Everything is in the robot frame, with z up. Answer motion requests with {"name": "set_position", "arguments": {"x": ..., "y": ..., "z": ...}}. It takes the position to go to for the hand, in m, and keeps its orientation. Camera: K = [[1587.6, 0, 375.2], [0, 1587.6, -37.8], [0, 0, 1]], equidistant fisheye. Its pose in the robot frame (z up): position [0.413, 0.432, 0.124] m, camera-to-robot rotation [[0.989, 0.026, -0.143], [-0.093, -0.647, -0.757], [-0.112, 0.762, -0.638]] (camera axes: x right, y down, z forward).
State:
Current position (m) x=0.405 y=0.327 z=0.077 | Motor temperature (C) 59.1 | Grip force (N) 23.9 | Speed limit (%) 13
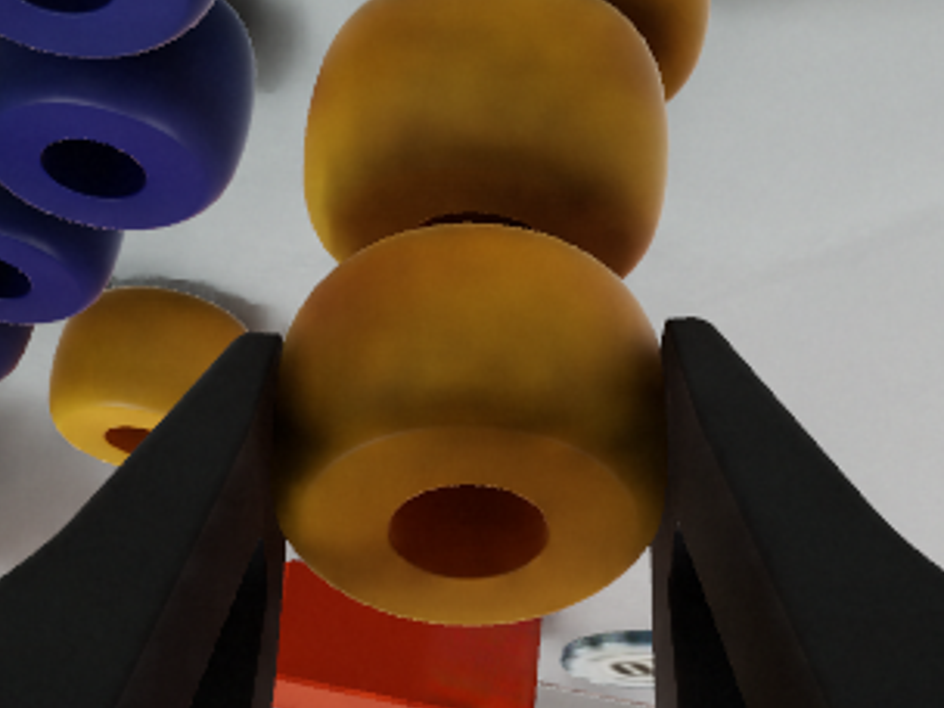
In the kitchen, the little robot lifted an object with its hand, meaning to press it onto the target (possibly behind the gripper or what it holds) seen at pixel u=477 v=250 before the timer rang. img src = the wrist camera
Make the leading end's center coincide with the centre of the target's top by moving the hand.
{"name": "set_position", "arguments": {"x": 0.405, "y": 0.329, "z": 0.071}}
